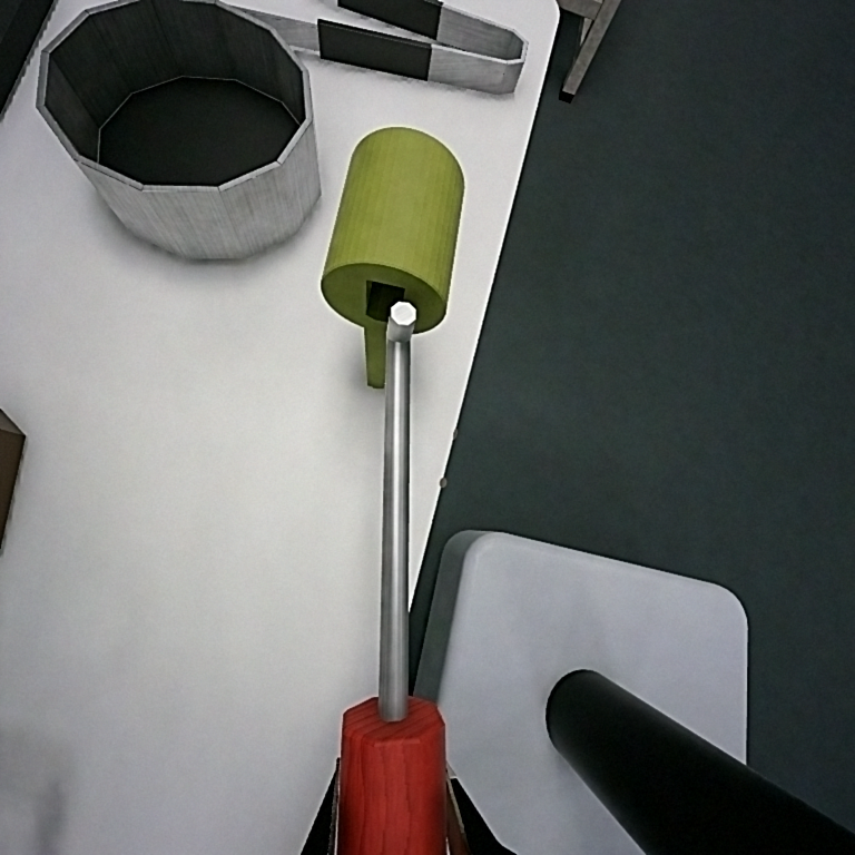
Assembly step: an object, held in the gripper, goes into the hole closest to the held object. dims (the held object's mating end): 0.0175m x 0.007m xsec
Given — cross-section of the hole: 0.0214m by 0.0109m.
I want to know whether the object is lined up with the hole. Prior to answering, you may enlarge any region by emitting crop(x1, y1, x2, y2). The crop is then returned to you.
crop(240, 220, 580, 560)
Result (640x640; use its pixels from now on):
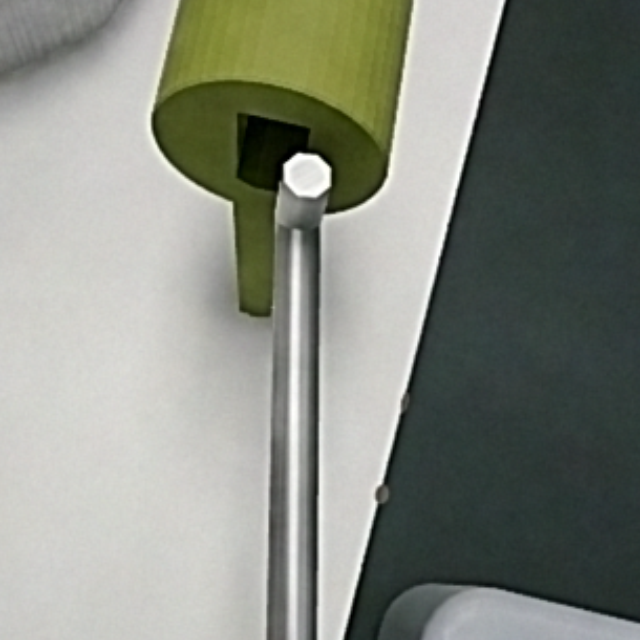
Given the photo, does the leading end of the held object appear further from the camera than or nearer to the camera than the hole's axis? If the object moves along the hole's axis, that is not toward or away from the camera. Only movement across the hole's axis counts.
Nearer
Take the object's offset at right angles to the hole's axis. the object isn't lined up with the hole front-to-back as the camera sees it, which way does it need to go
back, away from the camera
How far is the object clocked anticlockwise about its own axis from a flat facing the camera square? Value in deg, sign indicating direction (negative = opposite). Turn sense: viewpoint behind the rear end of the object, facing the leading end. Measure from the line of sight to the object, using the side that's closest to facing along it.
-5
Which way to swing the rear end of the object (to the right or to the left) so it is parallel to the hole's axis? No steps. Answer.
Left
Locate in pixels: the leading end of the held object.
[301, 182]
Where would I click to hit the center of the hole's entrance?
[270, 158]
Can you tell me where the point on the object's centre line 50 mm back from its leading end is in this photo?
[296, 509]
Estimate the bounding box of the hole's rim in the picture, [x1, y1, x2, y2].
[236, 112, 308, 193]
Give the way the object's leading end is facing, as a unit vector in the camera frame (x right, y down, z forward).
[0.00, -0.97, 0.24]
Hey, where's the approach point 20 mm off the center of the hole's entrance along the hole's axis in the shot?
[248, 271]
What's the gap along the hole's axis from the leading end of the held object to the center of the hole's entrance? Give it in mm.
5.7 mm
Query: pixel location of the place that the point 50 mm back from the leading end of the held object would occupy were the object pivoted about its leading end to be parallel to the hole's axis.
[243, 504]
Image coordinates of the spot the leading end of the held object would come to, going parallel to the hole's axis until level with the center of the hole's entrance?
[307, 150]
